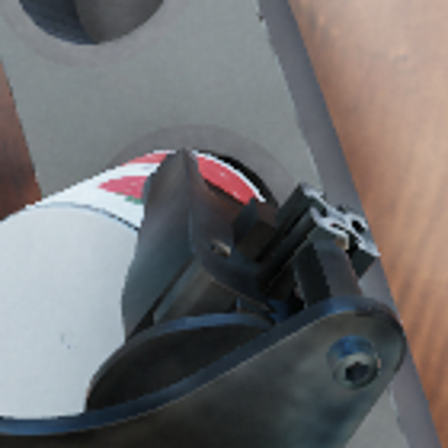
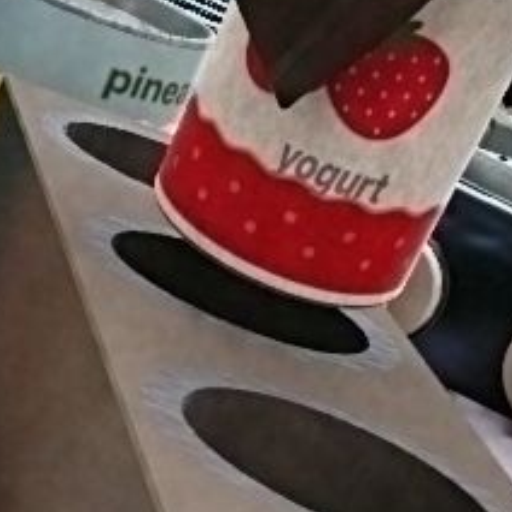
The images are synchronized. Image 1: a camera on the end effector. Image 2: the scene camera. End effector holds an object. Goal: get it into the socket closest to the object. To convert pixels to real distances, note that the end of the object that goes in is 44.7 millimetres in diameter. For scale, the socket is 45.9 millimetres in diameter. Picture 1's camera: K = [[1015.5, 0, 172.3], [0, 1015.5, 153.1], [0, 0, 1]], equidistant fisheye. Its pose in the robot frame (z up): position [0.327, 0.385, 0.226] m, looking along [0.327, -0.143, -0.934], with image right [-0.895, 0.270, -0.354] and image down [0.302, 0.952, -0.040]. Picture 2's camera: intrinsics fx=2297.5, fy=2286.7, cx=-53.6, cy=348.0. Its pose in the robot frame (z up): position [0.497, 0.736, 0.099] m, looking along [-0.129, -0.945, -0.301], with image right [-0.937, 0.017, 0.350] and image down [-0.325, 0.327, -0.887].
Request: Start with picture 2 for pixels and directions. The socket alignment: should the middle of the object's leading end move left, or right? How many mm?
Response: Left, 2 mm

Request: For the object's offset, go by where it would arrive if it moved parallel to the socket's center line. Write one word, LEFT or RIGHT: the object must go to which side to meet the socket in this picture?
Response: LEFT

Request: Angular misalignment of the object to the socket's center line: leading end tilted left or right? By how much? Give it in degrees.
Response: Left, 1 deg

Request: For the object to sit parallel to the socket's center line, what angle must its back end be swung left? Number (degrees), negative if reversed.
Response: 1

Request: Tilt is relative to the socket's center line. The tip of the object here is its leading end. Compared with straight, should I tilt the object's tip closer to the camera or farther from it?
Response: Closer to the camera.

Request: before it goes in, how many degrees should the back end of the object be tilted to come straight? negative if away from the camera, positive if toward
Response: -12°

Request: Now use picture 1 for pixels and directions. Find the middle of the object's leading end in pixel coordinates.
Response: (182, 250)

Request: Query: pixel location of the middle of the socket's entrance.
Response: (191, 250)

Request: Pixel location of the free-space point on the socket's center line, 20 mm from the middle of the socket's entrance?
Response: (158, 254)

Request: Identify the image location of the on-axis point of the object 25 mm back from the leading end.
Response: (142, 282)

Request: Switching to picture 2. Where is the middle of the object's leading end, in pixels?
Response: (277, 235)

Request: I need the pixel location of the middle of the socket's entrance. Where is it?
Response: (239, 290)

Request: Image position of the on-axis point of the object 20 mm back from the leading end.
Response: (326, 131)

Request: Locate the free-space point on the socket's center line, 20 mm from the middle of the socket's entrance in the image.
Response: (287, 181)

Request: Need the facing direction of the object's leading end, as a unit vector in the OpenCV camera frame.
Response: [-0.32, 0.81, 0.49]

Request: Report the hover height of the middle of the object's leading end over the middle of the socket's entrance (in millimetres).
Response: 11 mm

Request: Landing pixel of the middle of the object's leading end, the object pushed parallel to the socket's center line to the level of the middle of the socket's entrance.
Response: (251, 294)

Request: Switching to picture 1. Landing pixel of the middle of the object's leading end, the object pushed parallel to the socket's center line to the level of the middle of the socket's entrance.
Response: (199, 247)

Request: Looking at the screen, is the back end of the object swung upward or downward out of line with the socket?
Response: downward

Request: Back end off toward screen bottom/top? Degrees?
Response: Toward screen bottom, 12°
